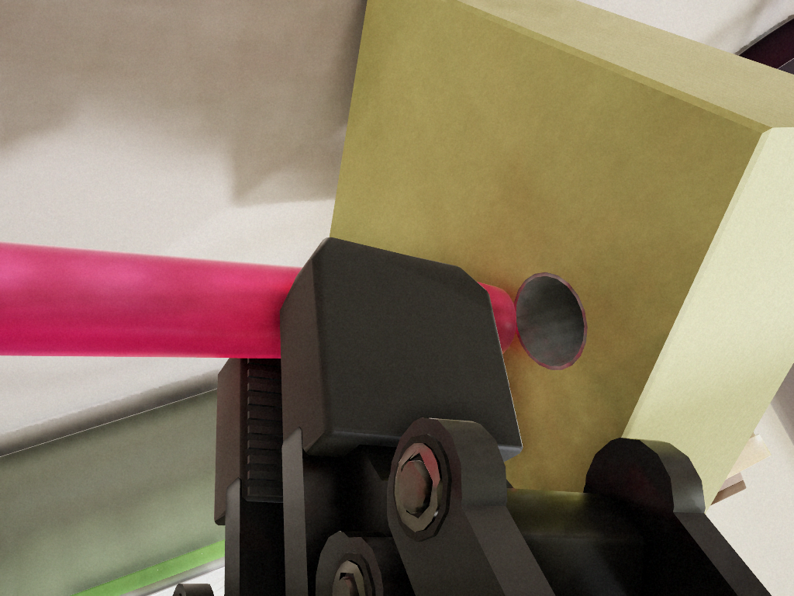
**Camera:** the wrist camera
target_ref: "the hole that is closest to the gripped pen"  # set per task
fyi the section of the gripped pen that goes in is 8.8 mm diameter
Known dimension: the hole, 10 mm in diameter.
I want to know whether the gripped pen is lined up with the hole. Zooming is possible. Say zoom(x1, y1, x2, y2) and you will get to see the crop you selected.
zoom(410, 220, 620, 430)
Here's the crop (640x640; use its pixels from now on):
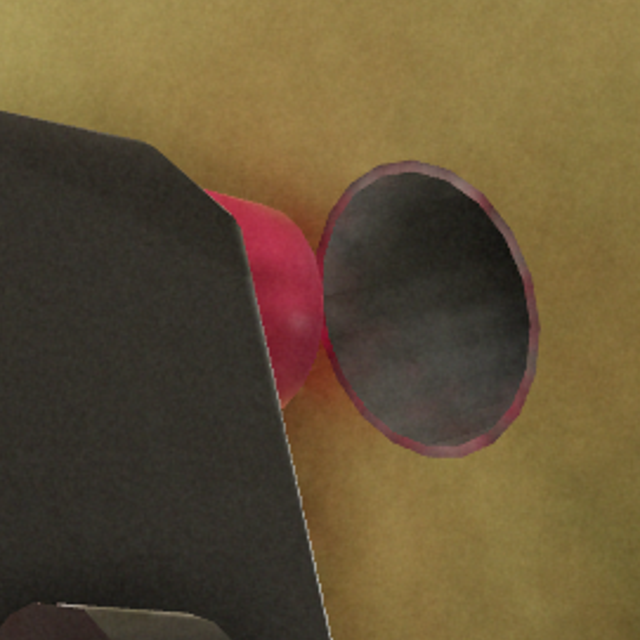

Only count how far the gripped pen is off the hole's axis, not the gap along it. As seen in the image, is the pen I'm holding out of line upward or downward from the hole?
upward

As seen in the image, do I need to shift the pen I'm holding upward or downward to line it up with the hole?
downward

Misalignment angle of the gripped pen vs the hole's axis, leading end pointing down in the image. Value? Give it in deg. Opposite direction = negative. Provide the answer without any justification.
11.7

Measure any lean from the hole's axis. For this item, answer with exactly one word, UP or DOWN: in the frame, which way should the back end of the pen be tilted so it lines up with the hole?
DOWN

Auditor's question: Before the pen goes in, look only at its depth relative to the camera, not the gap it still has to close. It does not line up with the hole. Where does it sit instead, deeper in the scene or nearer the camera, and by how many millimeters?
Deeper in the scene, 6.3 mm

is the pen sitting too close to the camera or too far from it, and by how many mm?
too far from the camera, 6.3 mm
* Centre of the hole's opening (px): (420, 309)
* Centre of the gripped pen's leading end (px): (276, 312)
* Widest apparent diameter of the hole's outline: 277 px
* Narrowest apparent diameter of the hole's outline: 199 px
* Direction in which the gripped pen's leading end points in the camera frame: [0.84, 0.05, 0.54]
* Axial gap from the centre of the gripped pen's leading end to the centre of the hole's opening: 1.2 mm
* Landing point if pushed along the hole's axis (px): (298, 307)
